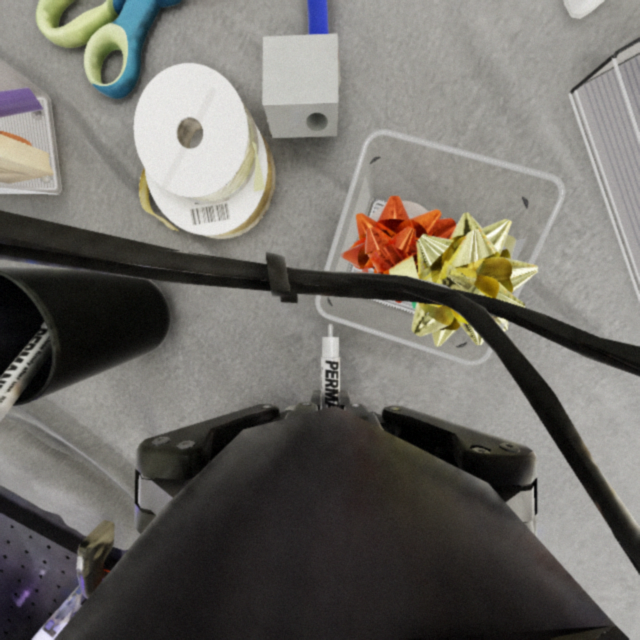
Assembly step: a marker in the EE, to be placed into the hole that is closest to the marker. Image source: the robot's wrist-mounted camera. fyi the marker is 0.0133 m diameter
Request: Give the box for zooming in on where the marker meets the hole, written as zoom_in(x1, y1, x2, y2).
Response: zoom_in(160, 50, 520, 410)
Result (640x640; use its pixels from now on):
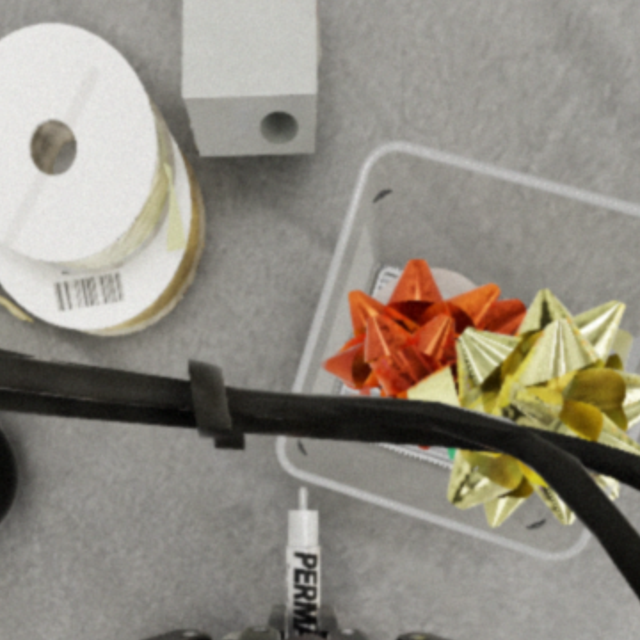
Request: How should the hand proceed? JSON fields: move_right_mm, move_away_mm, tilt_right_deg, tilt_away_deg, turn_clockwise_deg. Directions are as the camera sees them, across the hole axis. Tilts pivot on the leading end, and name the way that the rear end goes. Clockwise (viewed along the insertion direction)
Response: {"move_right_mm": -7.8, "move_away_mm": -17.3, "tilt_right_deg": 1, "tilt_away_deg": 0, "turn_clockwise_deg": 0}
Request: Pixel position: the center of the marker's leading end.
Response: (303, 487)
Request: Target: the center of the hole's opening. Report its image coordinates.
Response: (279, 128)
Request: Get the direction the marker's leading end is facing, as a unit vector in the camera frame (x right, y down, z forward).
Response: [0.01, -1.00, 0.08]
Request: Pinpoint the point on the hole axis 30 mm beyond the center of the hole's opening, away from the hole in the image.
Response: (279, 207)
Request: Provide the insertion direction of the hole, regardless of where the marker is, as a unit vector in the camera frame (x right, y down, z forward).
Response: [-0.01, -1.00, 0.08]
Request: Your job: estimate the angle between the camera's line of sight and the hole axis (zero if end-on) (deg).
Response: 48°
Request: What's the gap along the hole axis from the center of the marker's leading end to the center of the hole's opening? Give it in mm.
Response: 128.8 mm
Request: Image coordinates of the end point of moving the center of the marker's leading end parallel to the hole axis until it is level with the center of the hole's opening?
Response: (299, 164)
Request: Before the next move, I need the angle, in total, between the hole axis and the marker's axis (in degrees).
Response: 1°
